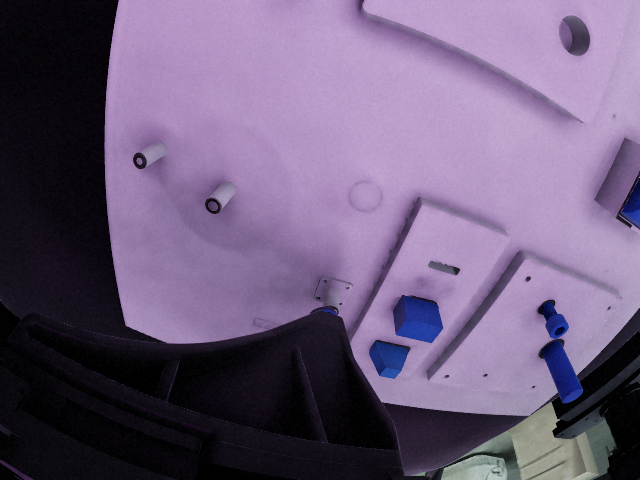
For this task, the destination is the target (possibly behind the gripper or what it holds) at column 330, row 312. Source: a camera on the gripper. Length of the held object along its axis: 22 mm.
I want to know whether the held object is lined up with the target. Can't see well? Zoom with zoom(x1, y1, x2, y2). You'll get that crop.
zoom(240, 250, 340, 350)
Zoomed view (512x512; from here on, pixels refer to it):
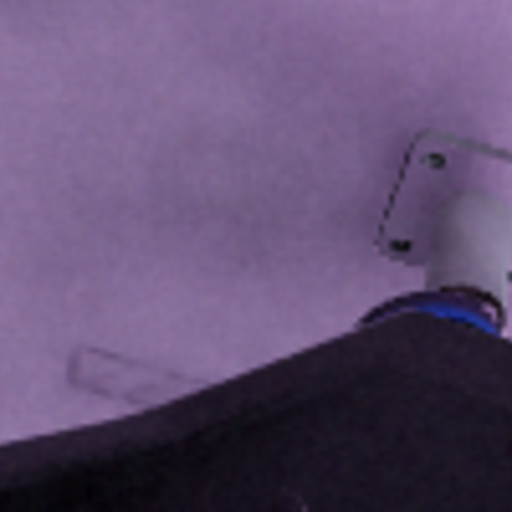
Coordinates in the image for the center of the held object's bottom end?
(424,343)
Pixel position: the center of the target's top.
(462,319)
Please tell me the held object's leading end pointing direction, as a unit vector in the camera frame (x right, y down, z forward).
[-0.08, -0.52, 0.85]
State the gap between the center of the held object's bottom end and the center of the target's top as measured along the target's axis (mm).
6.7 mm
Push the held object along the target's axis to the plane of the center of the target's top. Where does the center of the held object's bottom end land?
(430,294)
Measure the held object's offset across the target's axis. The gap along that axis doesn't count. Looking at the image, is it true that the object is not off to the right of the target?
Yes
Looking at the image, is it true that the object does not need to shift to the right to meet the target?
No
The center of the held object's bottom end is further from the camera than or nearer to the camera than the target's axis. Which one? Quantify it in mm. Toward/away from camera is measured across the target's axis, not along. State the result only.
nearer, 2.9 mm
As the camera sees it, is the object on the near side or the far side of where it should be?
the near side
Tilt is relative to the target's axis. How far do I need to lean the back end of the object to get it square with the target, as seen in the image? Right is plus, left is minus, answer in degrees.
-10°
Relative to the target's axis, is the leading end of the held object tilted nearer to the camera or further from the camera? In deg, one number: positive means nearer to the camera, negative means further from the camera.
-1
